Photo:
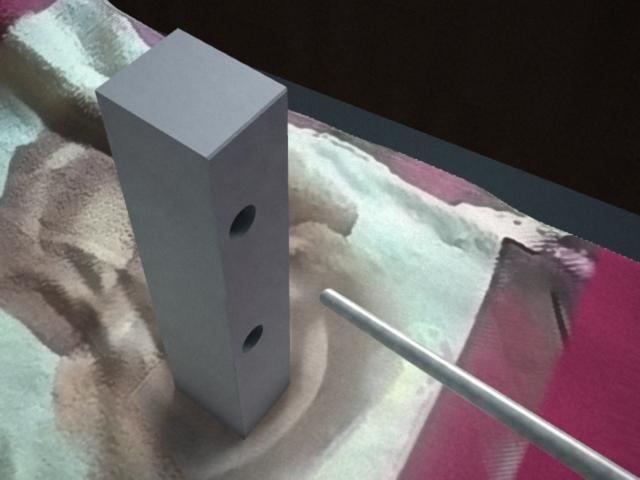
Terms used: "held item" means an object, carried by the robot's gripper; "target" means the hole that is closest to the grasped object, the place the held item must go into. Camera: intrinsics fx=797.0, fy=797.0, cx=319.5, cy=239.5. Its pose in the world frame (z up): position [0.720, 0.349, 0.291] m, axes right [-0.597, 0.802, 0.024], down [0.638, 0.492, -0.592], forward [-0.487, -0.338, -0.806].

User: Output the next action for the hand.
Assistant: Move the object 4.4 mm toward the top of the picture and 8.1 mm nearer to the camera. Then guide it straight in.

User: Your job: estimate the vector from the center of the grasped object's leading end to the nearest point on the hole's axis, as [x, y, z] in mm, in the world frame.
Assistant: [0.0, 0.0, 9.2]

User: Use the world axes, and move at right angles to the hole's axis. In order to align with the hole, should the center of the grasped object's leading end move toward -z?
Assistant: no

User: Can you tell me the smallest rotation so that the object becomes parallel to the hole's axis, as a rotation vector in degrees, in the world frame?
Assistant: [-1, 0, 1]

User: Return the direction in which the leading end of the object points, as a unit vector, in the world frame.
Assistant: [-0.01, -1.00, -0.03]

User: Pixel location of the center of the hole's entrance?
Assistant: (242, 222)

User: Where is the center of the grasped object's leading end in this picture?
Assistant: (323, 294)

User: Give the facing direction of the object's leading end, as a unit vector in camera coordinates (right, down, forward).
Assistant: [-0.80, -0.48, 0.36]

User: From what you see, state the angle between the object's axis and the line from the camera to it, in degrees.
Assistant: 71.0°

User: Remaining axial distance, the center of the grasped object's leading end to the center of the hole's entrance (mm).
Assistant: 26.2 mm

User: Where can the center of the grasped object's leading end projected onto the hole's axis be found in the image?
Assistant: (324, 274)

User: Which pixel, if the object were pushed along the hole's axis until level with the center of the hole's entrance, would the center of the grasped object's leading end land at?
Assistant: (244, 243)

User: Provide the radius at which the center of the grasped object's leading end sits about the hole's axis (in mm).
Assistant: 9.2 mm
